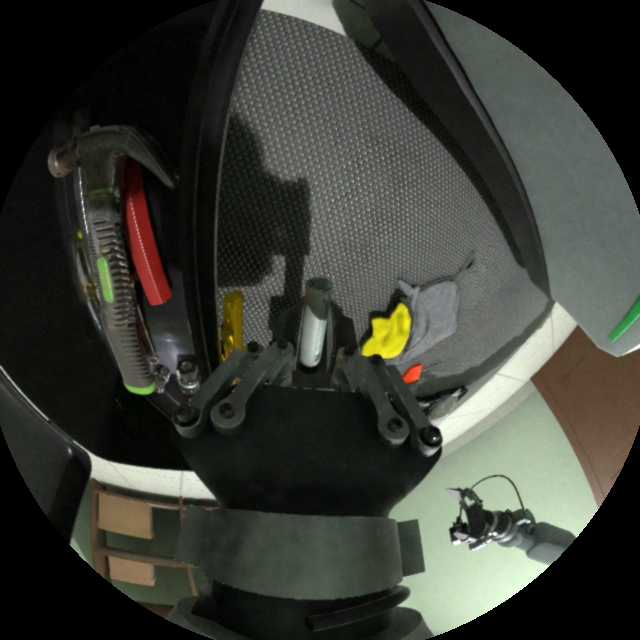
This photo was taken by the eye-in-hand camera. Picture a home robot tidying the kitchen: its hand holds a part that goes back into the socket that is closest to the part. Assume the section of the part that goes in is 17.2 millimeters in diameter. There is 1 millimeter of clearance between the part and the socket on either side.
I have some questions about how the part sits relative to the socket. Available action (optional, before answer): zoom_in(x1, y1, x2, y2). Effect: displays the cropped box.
zoom_in(270, 300, 380, 410)
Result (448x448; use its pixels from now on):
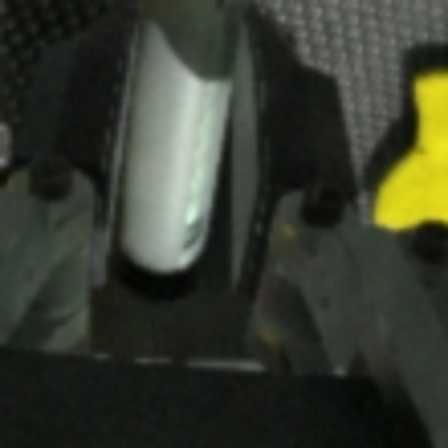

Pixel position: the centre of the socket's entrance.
[158, 264]

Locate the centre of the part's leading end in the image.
[161, 240]

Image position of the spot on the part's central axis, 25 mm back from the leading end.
[173, 152]

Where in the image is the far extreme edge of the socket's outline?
[167, 230]

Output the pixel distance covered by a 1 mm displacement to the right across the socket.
4.9

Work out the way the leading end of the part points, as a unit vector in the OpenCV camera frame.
[-0.12, 0.78, 0.62]

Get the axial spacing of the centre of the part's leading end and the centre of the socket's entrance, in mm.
1.6

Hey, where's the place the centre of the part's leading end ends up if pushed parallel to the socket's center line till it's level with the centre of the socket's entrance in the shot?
[160, 245]

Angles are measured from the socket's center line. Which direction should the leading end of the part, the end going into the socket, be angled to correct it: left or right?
left

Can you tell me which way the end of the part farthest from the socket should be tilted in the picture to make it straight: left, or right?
Right

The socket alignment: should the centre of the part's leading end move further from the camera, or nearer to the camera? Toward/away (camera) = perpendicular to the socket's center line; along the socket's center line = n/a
nearer
